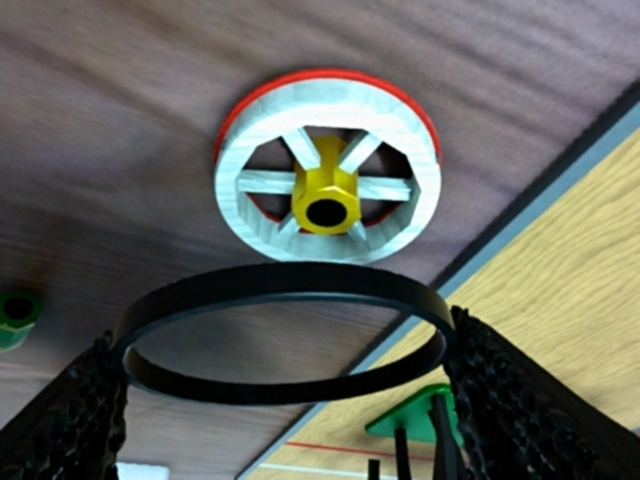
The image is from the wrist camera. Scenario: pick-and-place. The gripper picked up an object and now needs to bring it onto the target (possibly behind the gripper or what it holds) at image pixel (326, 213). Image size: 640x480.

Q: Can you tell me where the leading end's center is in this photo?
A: (289, 342)

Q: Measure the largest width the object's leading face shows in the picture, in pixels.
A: 334 px

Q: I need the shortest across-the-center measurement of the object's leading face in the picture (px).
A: 124 px

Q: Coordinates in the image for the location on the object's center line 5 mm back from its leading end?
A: (289, 364)

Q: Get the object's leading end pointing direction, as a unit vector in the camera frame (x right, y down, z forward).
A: [-0.07, -0.83, 0.56]

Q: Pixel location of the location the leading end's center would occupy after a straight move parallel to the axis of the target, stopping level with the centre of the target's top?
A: (297, 215)

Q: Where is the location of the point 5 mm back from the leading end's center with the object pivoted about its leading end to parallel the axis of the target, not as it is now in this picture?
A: (287, 363)

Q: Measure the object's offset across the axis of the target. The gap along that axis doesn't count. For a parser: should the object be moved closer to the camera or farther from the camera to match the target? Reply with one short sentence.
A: It should be moved closer to the camera.

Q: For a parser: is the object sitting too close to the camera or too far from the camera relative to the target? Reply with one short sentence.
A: It is too far from the camera.

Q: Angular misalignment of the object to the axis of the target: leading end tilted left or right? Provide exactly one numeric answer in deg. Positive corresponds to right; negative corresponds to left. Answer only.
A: -5

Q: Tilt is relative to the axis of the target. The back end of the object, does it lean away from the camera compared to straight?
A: Yes

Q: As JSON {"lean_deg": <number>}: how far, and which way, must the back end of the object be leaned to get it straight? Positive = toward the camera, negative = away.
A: {"lean_deg": 6}
